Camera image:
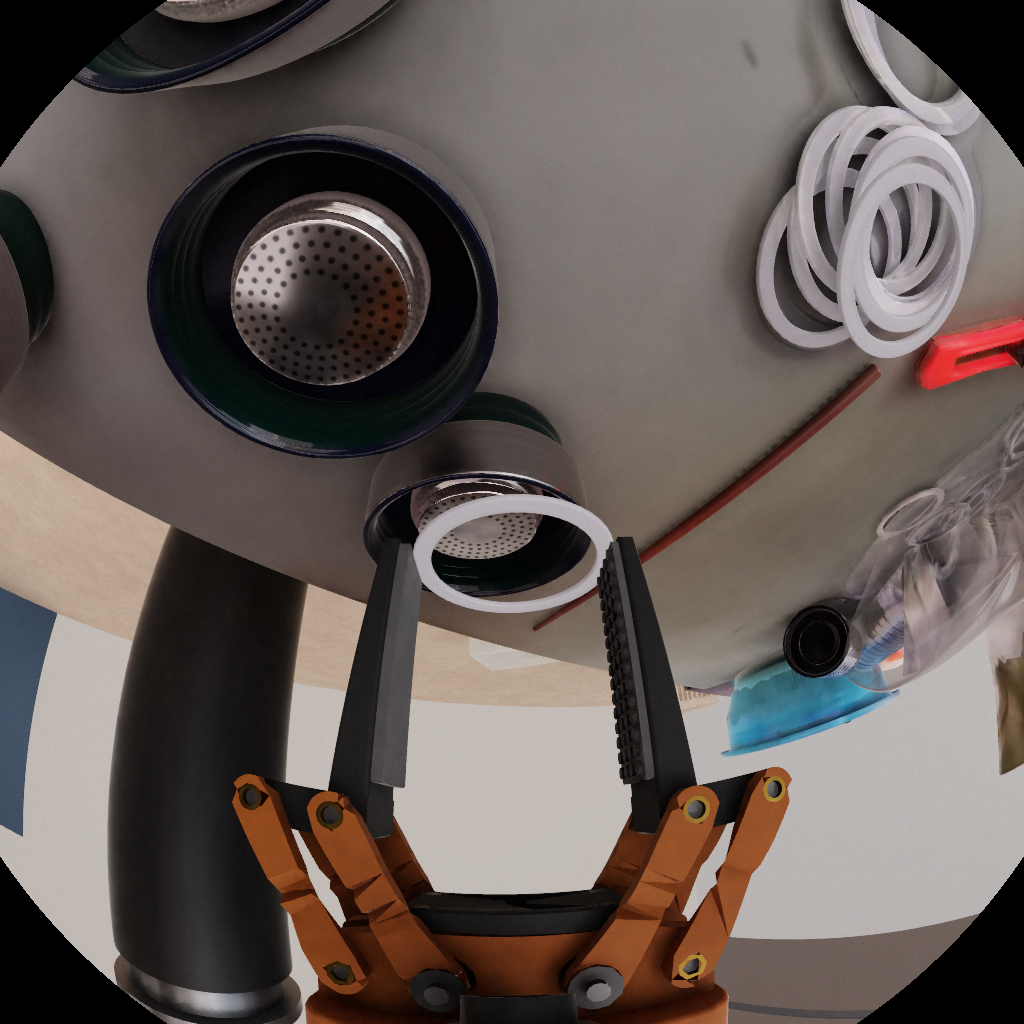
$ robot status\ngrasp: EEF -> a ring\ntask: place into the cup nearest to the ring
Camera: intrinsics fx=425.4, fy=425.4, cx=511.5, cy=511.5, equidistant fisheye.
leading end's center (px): (514, 561)
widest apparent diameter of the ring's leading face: 201 px
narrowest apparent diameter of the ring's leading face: 115 px
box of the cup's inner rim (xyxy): [369, 480, 586, 595]
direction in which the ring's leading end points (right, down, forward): [-0.03, -0.76, 0.65]
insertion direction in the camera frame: [-0.06, -0.81, 0.58]
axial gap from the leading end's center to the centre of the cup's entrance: 4.2 mm
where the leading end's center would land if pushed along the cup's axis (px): (513, 549)
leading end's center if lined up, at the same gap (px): (477, 562)
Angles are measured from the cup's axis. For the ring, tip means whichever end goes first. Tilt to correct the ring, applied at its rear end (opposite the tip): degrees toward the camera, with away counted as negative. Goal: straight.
-5°
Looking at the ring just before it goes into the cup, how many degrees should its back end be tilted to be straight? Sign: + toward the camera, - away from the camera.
-5°
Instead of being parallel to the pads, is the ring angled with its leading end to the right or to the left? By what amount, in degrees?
Can't tell exactly from this view: probably between 6° left and 28° right. I'd look again from closer, or from another side.
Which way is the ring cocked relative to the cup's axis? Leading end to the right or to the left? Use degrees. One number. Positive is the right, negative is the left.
1
